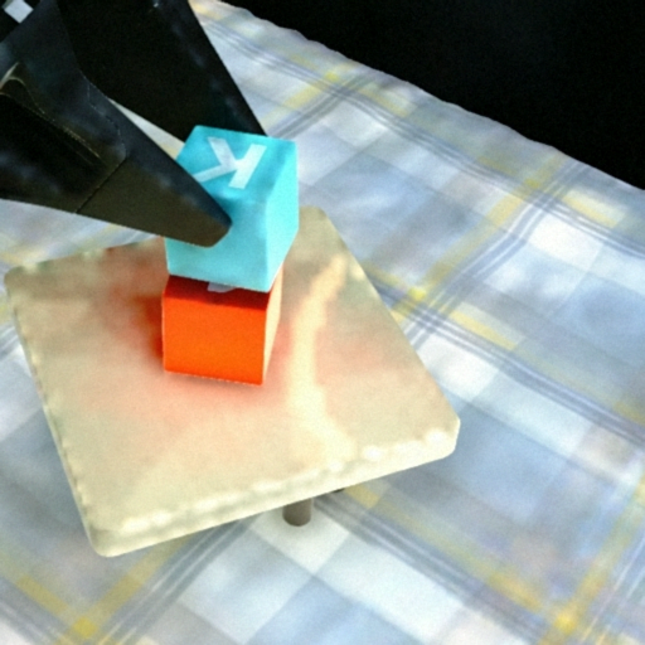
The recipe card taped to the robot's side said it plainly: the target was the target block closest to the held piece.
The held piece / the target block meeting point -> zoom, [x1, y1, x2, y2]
[110, 130, 340, 360]
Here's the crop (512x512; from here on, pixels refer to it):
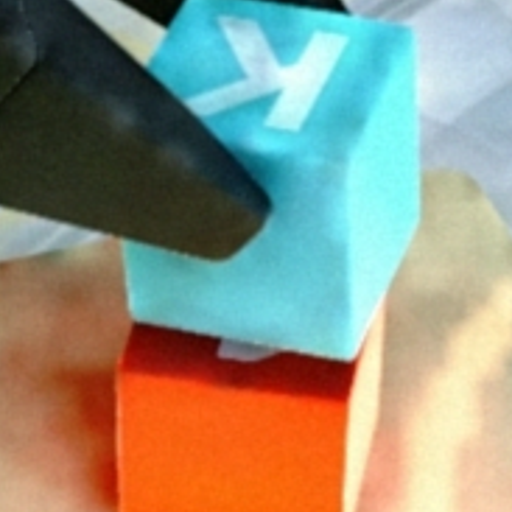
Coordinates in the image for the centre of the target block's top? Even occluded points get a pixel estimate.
(255, 308)
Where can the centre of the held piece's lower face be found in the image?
(278, 269)
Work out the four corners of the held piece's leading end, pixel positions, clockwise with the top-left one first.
(208, 181), (421, 219), (353, 364), (128, 321)
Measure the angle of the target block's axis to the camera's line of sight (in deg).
48 degrees
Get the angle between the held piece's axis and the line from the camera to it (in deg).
50 degrees
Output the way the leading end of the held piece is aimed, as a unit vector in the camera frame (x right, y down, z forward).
[0.00, 0.73, 0.69]
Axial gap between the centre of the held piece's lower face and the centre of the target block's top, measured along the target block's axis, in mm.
4.0 mm
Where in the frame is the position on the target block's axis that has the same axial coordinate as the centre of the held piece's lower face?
(255, 284)
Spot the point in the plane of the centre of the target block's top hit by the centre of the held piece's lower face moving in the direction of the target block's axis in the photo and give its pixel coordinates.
(277, 293)
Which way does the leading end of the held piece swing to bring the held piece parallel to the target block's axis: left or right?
Left
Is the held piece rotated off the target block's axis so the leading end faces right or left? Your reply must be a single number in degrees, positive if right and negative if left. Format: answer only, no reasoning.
4
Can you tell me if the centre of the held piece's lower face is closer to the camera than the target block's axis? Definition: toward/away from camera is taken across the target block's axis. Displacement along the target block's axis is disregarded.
No
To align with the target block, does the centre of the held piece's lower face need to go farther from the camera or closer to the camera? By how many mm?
Closer, 3.0 mm
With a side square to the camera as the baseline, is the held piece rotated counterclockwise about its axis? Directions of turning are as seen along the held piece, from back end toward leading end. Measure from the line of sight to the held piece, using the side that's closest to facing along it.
No
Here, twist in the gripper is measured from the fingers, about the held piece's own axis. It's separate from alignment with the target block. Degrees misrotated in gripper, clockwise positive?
-2°
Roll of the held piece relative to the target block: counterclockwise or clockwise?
Clockwise
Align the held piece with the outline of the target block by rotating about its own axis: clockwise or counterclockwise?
Counterclockwise
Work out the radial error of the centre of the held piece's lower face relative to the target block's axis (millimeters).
4.1 mm
